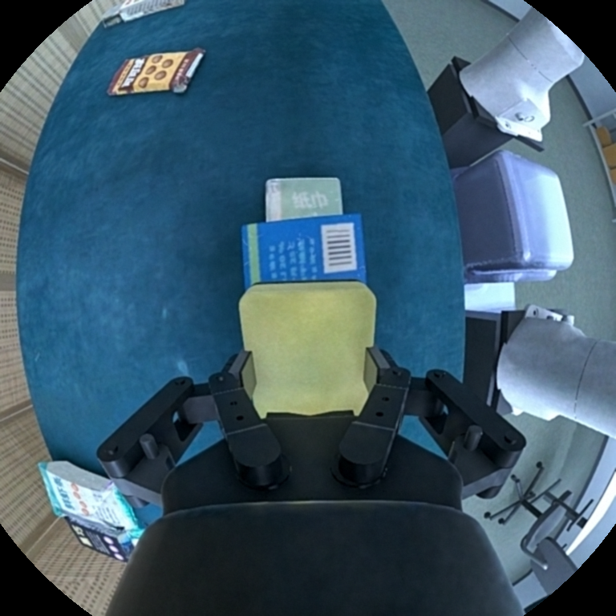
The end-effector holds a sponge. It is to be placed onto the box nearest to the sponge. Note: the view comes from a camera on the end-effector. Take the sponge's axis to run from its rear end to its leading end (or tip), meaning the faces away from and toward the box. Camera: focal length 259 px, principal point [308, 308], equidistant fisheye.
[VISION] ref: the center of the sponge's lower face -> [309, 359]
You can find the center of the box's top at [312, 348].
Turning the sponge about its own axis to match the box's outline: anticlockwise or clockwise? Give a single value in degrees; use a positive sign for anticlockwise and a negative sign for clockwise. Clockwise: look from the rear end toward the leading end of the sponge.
1.9
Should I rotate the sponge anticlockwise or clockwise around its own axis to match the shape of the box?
anticlockwise
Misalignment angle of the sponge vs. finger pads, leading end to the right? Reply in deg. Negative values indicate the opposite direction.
-0.4
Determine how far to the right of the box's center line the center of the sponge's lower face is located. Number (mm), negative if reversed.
-6.5
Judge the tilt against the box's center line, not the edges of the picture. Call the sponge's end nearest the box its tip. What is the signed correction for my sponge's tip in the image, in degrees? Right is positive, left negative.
-4.6°
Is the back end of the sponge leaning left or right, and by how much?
Left, 4.6°
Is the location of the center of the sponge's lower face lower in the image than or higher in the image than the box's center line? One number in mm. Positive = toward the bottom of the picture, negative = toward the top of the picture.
0.1
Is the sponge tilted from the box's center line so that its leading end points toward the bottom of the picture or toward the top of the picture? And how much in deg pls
up, 15.8°
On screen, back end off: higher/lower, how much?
Lower, 15.8°
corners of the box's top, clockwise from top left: [240, 219], [361, 213], [371, 450], [267, 463]
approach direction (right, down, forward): [-0.10, -0.05, 0.99]
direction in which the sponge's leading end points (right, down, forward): [-0.01, -0.32, 0.95]
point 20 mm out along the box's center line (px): [315, 353]
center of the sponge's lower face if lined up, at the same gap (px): [318, 359]
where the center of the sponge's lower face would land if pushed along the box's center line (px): [304, 348]
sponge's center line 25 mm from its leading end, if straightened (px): [313, 370]
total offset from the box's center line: 6.5 mm
